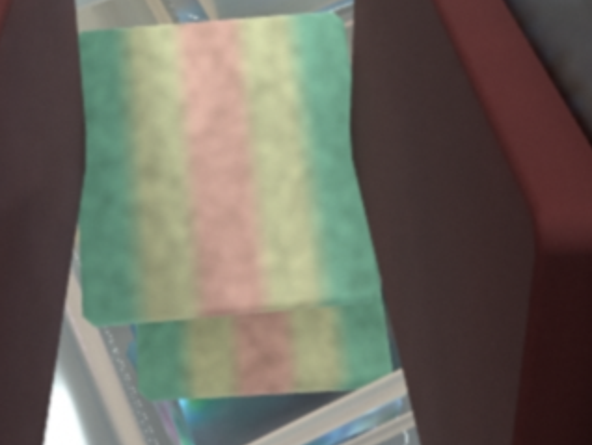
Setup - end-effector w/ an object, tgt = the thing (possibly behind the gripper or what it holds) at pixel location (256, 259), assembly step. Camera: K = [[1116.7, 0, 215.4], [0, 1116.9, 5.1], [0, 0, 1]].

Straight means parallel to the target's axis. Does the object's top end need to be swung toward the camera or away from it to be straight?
The top end needs to be swung away from the camera.
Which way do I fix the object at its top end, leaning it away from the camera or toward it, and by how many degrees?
Away from the camera, 14°
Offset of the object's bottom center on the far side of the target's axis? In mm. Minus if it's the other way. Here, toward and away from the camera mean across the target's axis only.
0.2
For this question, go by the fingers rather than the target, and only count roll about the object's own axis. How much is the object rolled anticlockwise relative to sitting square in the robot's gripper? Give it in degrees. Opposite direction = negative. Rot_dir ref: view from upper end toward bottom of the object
3
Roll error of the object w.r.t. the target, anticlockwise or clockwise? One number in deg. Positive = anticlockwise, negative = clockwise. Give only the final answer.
2
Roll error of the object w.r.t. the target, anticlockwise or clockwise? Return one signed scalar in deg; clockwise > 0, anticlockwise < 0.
-2
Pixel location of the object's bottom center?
(219,167)
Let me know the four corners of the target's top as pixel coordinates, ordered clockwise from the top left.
(132,153), (361,141), (397,379), (135,394)
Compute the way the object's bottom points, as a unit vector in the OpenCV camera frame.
[0.00, 0.37, 0.93]
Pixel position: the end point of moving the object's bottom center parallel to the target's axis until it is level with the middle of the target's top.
(220,256)
